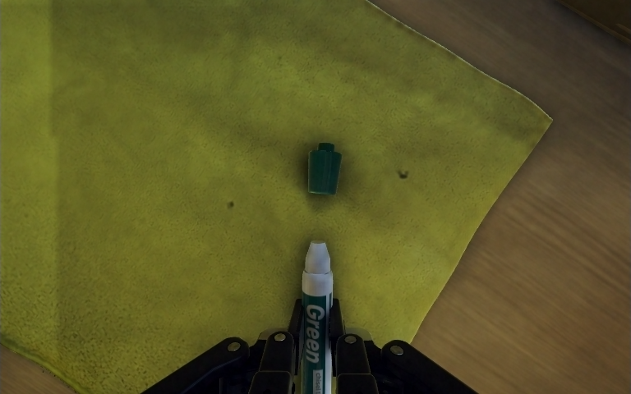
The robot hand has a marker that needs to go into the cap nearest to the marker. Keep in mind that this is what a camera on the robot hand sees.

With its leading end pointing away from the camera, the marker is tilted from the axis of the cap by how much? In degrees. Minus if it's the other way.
-1
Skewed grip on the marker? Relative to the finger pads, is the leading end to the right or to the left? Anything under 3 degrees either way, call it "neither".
neither
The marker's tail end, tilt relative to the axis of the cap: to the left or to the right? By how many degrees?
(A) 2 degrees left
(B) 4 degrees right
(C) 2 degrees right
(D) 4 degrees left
B
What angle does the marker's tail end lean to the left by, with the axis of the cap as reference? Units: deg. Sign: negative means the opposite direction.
-4
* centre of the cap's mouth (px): (322, 193)
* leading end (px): (317, 241)
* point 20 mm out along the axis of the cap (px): (319, 228)
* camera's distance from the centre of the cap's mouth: 12.8 cm
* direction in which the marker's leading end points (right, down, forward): [0.01, -1.00, -0.05]
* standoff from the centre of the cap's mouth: 28.1 mm
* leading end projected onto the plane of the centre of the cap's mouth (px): (322, 193)
